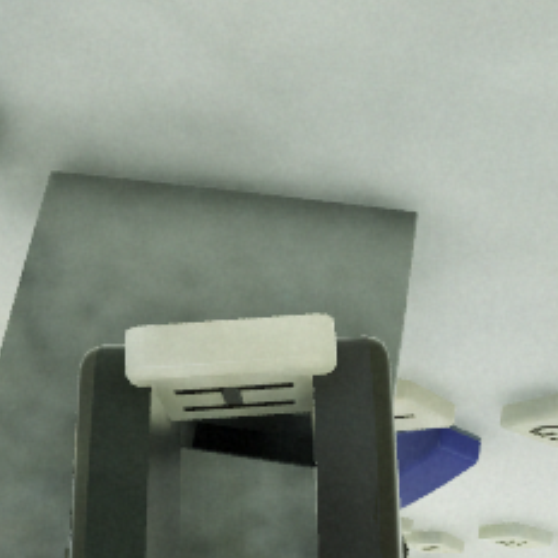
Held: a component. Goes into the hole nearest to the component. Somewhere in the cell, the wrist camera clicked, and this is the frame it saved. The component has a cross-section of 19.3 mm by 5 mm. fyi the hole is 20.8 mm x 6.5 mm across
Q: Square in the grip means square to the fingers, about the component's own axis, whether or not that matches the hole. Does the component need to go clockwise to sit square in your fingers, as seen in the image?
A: Yes

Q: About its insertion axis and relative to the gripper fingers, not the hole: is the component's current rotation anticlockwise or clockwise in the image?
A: anticlockwise

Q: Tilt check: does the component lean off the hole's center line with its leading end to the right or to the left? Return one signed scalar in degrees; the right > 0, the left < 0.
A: -1.3

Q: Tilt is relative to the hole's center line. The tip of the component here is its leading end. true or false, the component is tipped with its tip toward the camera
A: false

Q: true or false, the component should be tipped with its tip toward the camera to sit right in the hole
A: true

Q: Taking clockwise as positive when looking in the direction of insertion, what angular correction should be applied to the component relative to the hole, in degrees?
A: 13.4°

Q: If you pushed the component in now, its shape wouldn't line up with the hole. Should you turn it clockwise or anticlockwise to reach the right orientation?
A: Turn it clockwise.

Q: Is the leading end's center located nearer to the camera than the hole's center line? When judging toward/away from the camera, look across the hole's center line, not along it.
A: Yes

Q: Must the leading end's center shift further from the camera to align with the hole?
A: Yes
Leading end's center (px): [241, 396]
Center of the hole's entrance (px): [256, 433]
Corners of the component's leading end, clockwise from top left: [151, 379], [329, 367], [332, 412], [153, 424]
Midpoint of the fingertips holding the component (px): [238, 380]
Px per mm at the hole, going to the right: 7.6
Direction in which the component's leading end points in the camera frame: [0.10, 0.37, 0.93]
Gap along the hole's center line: 26.7 mm
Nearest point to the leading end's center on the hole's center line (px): [233, 369]
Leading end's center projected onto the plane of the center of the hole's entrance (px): [262, 455]
